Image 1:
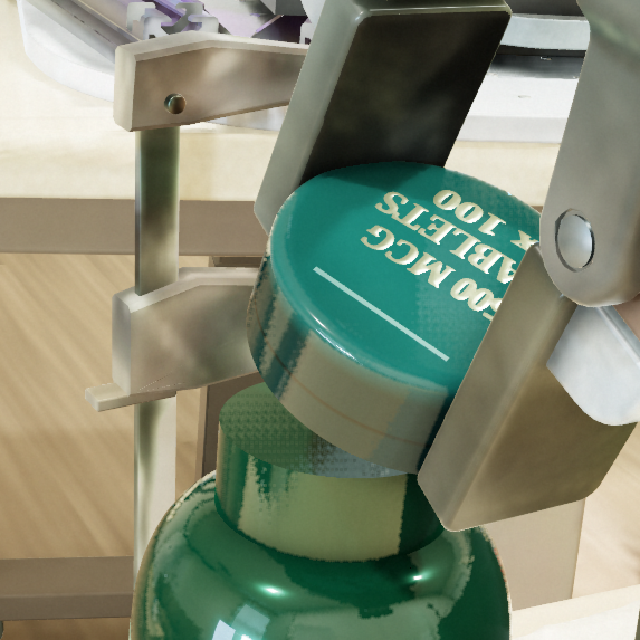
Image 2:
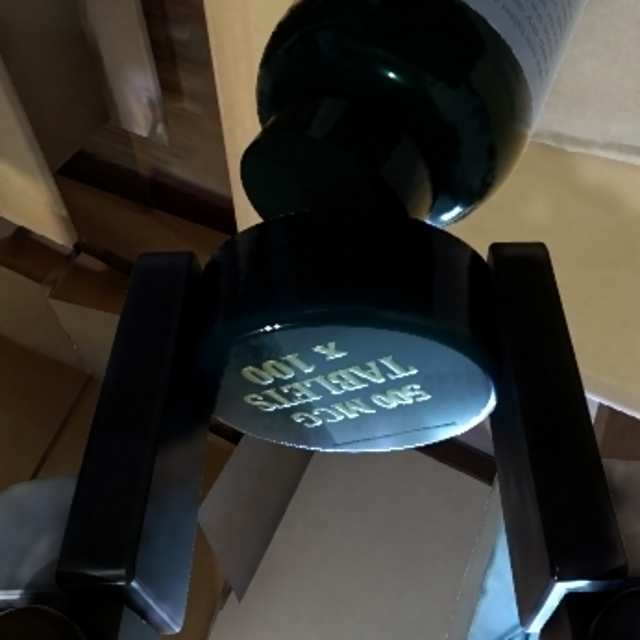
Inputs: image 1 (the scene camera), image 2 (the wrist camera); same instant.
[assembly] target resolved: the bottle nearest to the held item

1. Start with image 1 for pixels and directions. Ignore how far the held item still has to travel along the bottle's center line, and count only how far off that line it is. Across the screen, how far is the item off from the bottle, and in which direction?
7.7 mm to the right

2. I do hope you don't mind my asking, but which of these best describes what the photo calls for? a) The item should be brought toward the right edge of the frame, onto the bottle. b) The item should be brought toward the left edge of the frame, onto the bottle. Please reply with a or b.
b

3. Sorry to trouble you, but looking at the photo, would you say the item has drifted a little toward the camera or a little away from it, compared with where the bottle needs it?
toward

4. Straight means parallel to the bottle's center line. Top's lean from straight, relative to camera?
21° toward the camera.

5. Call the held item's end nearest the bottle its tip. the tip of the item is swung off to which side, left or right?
left

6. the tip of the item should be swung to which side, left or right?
right
